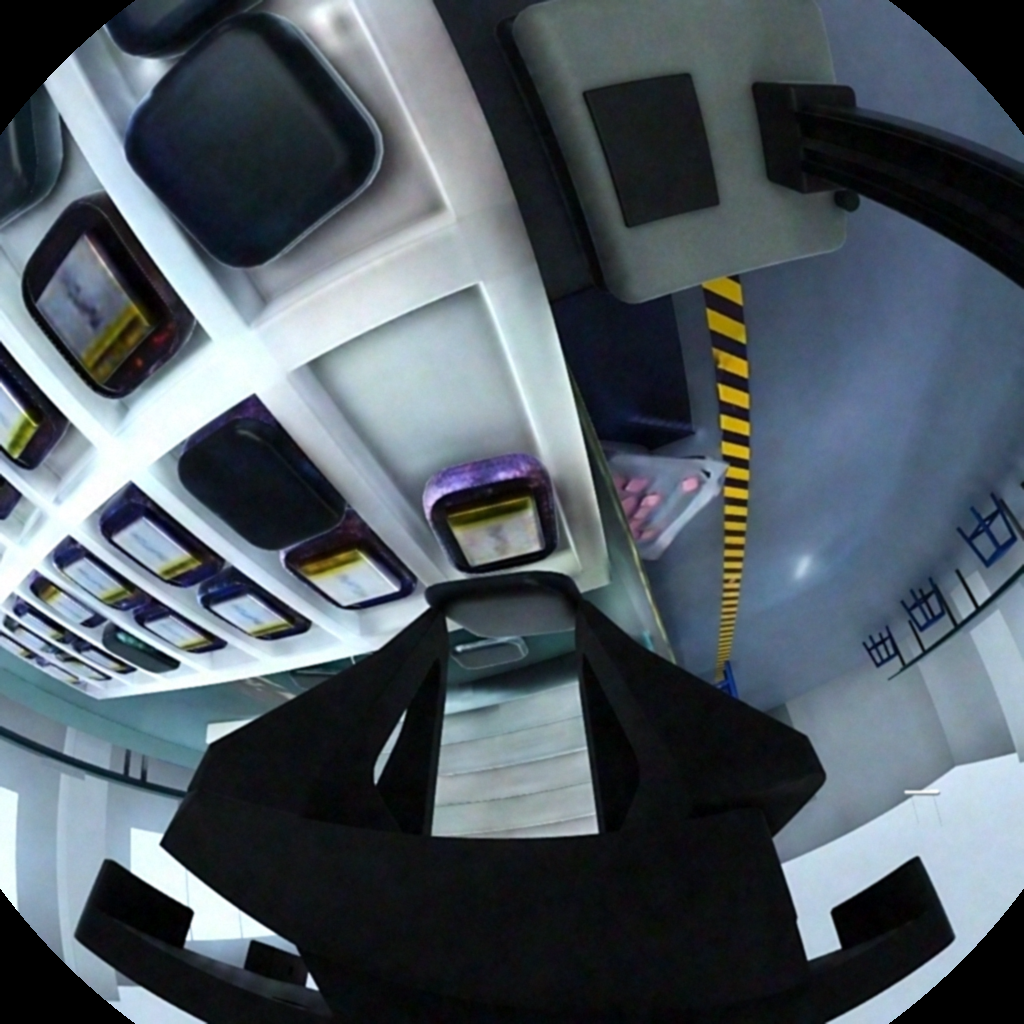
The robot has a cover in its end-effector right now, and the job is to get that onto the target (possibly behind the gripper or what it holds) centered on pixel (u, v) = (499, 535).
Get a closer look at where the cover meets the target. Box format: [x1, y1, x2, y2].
[360, 420, 670, 730]
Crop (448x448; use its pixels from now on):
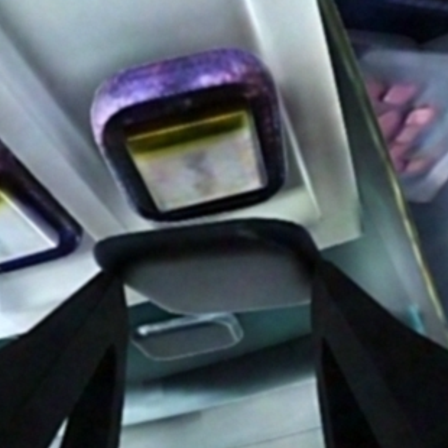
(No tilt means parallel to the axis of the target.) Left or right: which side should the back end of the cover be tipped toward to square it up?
Right
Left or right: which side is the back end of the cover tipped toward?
Left
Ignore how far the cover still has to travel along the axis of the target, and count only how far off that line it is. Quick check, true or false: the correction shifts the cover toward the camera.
False
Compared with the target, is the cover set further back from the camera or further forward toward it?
Further forward
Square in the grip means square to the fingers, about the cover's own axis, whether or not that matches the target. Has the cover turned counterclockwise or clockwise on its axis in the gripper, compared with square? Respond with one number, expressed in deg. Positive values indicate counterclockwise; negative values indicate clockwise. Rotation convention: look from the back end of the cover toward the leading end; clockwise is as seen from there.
+16
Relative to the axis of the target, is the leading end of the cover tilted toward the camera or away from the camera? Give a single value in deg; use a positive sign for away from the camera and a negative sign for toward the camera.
-10
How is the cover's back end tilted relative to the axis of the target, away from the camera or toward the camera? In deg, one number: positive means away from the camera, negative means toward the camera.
+10
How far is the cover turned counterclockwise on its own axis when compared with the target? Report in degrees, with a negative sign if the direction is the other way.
+8
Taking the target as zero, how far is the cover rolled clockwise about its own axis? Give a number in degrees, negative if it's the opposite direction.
-8
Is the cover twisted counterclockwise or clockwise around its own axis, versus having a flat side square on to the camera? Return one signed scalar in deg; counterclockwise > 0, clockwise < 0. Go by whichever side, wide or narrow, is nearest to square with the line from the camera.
+17
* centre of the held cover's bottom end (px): (221, 268)
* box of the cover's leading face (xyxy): [70, 208, 338, 305]
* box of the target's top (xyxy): [121, 109, 269, 215]
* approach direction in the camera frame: [-0.15, -0.75, 0.64]
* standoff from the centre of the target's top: 26.8 mm
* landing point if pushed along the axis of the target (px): (201, 157)
